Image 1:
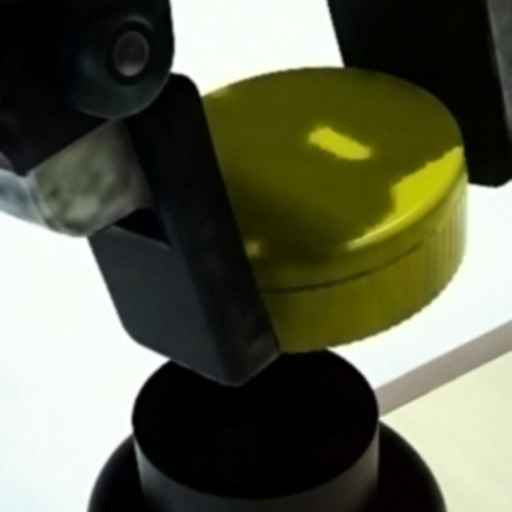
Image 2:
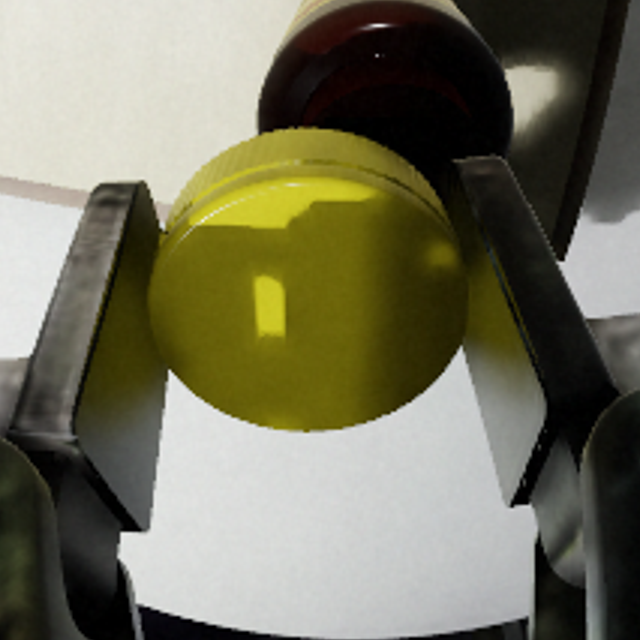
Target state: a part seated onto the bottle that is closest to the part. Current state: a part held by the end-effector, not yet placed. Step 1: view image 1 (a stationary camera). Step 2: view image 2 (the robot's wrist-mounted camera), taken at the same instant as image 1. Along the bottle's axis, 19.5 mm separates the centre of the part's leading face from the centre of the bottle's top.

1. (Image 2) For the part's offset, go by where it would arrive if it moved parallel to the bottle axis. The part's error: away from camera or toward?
Away from the camera.

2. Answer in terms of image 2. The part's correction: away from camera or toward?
Toward the camera.

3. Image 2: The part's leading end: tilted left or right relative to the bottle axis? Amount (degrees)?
5° left

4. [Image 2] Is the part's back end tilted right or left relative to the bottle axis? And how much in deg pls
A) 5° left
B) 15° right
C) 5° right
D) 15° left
C

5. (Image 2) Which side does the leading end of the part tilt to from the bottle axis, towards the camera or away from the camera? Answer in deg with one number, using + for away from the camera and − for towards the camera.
1
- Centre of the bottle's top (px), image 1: (250, 411)
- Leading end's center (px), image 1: (296, 243)
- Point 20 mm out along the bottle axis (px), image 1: (242, 296)
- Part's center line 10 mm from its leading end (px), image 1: (289, 183)
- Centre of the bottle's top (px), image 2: (391, 177)
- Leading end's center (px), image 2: (307, 263)
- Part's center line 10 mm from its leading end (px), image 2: (309, 305)
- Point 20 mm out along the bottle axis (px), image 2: (398, 242)
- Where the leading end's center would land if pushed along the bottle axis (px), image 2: (316, 197)
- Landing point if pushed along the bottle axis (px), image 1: (300, 355)

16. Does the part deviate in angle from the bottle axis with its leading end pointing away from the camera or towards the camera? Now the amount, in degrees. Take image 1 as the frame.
4° away

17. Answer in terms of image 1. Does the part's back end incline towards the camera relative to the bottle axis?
Yes
